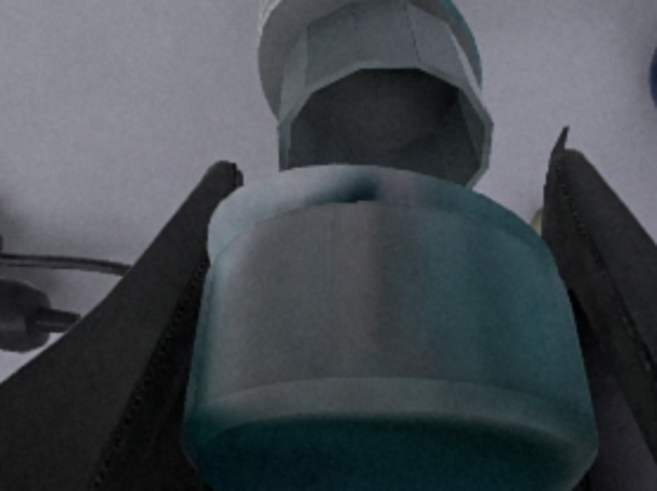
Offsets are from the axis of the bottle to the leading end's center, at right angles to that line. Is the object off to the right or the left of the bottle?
It's off to the left.
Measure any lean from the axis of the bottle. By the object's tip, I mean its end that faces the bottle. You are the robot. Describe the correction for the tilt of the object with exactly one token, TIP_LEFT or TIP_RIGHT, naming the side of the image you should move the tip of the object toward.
TIP_LEFT
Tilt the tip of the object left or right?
Left
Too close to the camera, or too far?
Too close.
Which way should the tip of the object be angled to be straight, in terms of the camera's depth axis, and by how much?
Away from the camera, 11°
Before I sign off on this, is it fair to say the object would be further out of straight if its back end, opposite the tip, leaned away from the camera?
Yes
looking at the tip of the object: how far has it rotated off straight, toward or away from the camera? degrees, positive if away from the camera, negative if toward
-11°
